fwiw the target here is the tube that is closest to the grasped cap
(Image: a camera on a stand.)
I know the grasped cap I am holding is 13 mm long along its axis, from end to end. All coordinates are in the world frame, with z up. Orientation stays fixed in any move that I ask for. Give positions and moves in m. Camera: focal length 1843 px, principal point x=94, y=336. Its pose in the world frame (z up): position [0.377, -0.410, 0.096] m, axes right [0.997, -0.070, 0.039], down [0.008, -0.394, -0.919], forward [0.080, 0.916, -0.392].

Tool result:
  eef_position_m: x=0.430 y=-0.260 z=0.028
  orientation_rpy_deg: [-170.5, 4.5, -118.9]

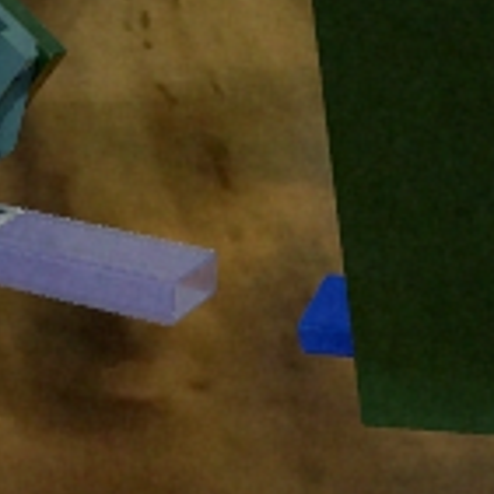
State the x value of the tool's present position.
0.430
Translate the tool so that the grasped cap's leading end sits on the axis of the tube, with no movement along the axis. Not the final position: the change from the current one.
x=0.000 y=0.000 z=0.000
